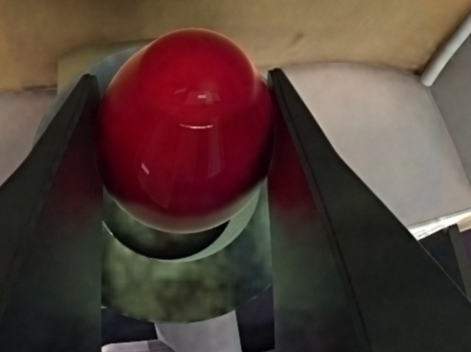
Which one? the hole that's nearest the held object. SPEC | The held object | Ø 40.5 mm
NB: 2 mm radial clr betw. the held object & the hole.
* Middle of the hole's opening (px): (176, 173)
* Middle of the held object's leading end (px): (181, 152)
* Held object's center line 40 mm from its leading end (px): (199, 66)
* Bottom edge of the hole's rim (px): (175, 262)
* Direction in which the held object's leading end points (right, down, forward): [-0.08, 0.40, 0.91]
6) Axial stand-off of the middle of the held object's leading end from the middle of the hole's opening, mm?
Can't tell exactly when looking along the axis: about 3 to 15 mm. A side view would settle it.
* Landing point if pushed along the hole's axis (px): (178, 157)
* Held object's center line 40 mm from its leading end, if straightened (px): (213, 90)
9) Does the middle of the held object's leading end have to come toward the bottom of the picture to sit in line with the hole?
Yes
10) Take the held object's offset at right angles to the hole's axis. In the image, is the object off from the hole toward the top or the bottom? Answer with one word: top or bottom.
top
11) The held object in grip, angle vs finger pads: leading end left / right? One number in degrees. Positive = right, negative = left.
-7
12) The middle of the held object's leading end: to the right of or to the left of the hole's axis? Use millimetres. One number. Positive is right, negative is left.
+0.6
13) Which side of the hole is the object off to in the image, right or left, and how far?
Right, 0.6 mm
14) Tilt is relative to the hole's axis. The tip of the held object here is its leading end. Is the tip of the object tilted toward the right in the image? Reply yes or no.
yes
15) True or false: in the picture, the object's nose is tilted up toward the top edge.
False
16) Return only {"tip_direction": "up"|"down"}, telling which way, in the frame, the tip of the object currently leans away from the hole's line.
{"tip_direction": "down"}
